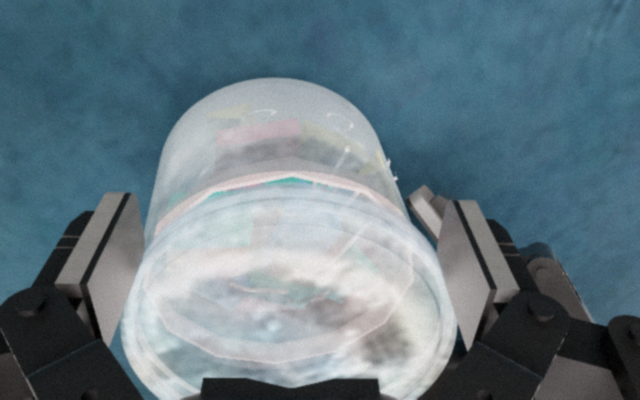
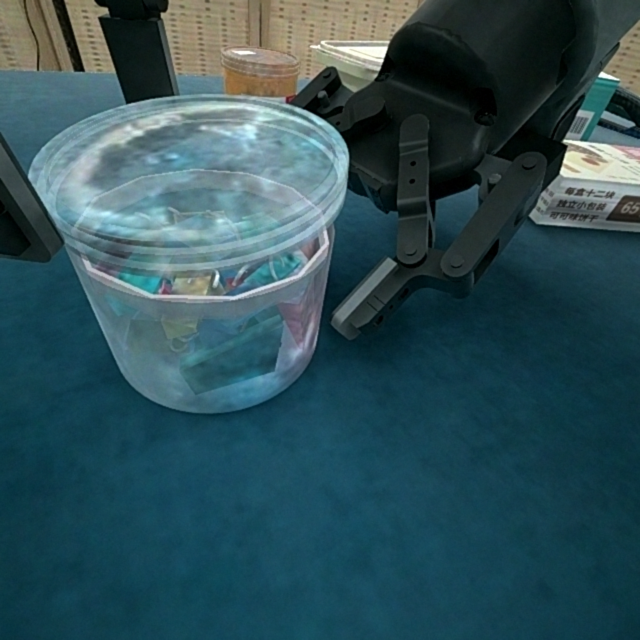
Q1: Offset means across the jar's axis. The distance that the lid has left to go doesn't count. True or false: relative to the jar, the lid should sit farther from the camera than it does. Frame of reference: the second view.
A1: False
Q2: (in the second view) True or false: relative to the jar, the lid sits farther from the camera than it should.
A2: True
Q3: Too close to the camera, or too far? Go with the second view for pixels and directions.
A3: Too far.
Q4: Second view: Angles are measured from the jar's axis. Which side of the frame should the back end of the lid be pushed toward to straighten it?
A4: Right
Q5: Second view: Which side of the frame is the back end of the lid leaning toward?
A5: Left
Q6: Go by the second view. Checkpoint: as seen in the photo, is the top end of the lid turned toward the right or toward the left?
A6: left
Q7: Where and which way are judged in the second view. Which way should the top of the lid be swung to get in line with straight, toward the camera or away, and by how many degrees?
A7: Away from the camera, 3°
